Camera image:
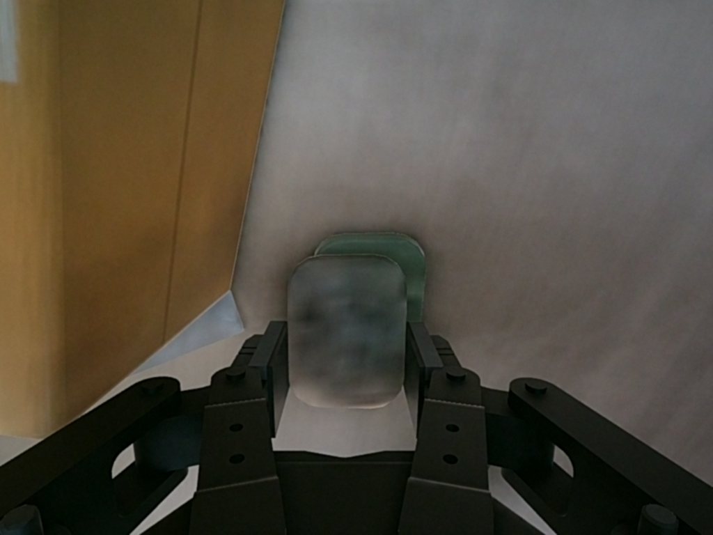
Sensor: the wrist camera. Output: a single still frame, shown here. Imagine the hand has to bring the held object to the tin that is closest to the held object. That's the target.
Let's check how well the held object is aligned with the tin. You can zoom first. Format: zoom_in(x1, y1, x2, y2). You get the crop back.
zoom_in(200, 220, 460, 480)
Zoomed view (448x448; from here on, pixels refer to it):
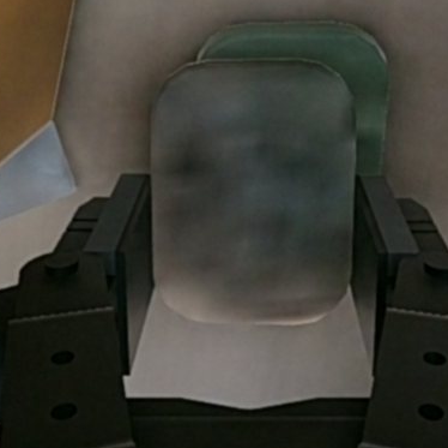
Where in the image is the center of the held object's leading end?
[252, 191]
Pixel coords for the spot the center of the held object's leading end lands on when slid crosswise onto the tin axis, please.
[289, 180]
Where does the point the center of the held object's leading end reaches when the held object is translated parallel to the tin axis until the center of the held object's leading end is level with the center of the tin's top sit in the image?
[253, 160]
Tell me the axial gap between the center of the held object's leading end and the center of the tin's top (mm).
10.5 mm
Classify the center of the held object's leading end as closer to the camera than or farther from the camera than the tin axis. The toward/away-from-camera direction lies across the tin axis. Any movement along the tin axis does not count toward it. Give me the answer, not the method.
Farther
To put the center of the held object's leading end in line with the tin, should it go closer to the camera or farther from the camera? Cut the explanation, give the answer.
Closer
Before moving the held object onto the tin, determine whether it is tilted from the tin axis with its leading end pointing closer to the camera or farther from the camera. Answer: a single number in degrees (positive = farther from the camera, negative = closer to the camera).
17
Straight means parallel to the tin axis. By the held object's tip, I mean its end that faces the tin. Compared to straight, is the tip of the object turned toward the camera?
No
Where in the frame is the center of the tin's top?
[288, 150]
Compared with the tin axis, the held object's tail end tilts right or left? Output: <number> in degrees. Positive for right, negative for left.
1
